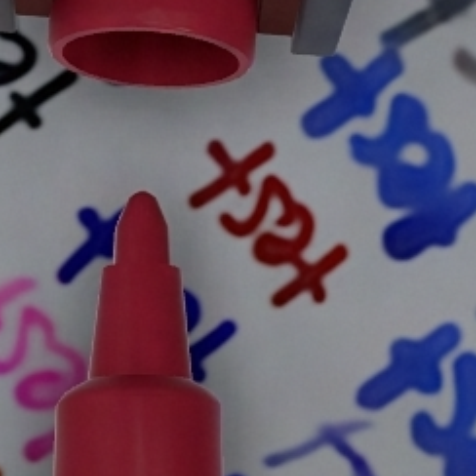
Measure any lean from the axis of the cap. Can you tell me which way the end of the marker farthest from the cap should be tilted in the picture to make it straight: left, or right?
Left

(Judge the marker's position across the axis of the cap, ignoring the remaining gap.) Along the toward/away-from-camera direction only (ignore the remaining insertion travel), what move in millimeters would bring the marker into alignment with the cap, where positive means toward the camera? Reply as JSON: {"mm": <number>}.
{"mm": 7.6}

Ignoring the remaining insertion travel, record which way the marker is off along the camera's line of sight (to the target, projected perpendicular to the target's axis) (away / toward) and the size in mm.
Away, 7.6 mm

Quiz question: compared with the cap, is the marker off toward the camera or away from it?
Away from it
